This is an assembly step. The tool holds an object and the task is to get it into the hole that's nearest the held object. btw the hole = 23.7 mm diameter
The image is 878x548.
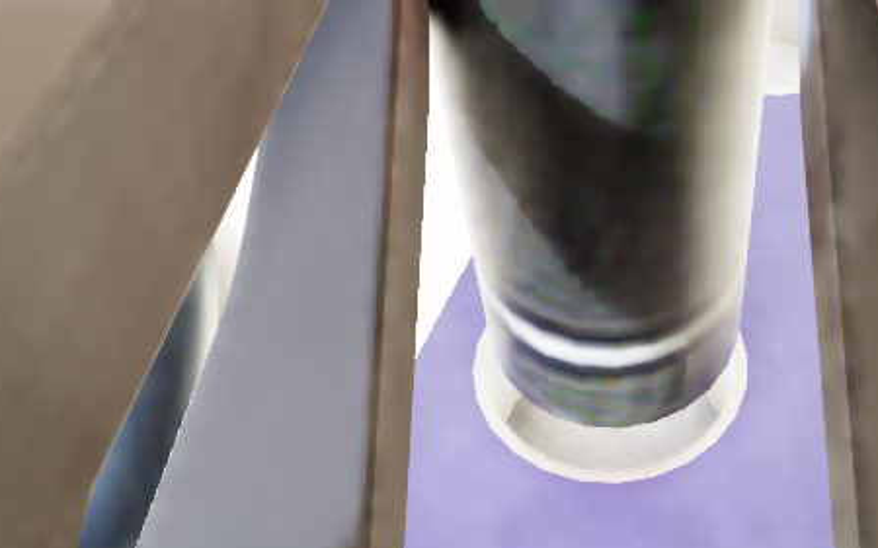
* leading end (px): x=613, y=326
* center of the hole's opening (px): x=610, y=364
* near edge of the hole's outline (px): x=613, y=471
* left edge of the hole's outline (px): x=485, y=368
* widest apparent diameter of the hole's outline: 249 px
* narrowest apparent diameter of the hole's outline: 202 px
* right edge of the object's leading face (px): x=736, y=321
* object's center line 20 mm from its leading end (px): x=606, y=191
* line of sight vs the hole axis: 35.8°
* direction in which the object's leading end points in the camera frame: [0.02, 0.43, 0.90]
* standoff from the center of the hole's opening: 8.1 mm
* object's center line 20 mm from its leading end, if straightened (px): x=609, y=170
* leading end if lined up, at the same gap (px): x=608, y=312
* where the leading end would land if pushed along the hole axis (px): x=615, y=378
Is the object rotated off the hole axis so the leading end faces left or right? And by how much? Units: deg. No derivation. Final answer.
0.7° right
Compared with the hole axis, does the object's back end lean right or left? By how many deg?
0.7° left
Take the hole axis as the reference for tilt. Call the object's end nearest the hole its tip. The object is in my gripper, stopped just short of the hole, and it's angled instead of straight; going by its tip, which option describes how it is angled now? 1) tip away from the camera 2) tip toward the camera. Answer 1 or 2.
1
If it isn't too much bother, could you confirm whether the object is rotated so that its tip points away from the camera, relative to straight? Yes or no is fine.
Yes
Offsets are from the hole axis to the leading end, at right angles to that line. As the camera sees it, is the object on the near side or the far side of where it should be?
the near side
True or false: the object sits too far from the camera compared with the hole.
False
